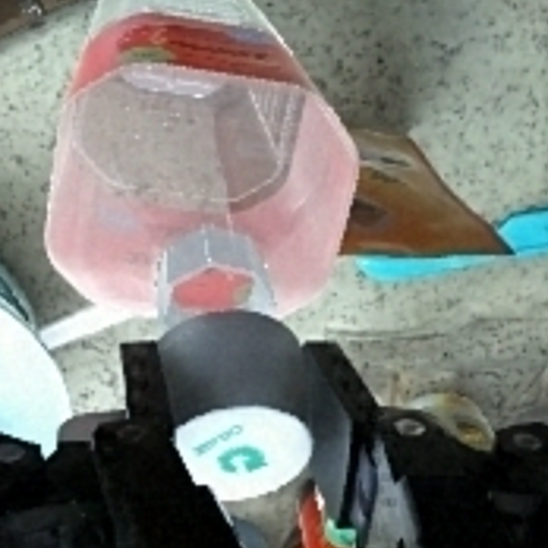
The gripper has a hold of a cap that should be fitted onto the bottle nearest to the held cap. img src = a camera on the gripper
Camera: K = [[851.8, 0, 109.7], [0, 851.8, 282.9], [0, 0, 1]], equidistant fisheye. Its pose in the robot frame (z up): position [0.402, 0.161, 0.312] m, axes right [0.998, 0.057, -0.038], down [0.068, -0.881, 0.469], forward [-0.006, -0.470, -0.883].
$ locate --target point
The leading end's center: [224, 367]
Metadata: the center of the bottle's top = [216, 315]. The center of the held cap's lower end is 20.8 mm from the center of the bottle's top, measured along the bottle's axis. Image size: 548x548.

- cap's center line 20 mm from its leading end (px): [235, 443]
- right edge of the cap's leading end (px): [303, 355]
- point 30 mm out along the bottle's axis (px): [227, 391]
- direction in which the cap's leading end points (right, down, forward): [-0.01, -0.65, 0.76]
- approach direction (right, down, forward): [0.04, -0.47, 0.88]
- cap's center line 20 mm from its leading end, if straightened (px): [232, 426]
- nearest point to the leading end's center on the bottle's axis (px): [223, 366]
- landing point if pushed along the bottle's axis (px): [217, 316]
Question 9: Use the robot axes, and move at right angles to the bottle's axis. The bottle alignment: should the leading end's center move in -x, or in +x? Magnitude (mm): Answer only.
0 mm
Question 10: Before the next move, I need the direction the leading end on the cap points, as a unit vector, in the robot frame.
[-0.06, 0.22, -0.97]
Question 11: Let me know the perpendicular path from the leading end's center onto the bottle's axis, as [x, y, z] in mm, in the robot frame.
[-0.2, 0.2, 0.0]
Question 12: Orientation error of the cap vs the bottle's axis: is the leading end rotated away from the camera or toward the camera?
toward
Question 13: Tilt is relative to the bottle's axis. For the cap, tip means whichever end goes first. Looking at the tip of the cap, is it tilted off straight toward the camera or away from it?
Toward
